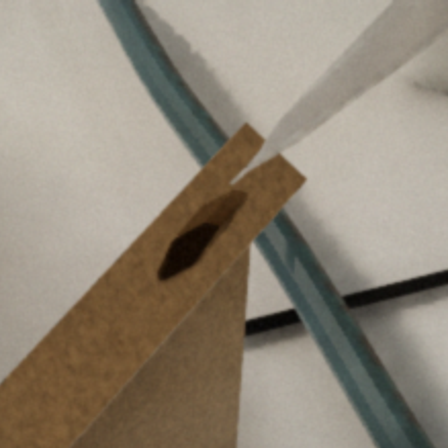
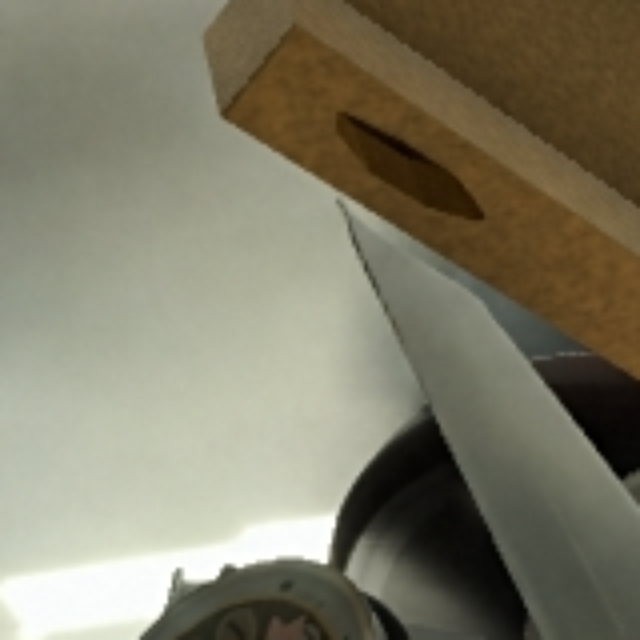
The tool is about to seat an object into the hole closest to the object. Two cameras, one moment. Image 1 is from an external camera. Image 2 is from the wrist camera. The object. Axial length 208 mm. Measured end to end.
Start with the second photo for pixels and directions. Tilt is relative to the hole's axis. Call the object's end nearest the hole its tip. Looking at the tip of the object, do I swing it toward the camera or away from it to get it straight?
Toward
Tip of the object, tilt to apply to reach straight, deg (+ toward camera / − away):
2°
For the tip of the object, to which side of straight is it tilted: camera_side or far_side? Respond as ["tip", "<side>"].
["tip", "far_side"]
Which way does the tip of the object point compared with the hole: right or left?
Left
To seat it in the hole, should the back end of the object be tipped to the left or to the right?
left
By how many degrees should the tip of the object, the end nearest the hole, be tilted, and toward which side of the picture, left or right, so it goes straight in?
3° to the right
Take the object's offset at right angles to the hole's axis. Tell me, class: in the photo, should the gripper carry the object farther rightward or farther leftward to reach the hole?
It should carry it farther rightward.
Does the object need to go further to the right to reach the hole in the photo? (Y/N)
Y
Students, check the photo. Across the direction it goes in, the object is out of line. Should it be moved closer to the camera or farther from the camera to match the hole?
Farther
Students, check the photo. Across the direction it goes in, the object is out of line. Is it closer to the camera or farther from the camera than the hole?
Closer
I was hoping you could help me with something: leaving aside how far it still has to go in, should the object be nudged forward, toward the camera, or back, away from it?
back
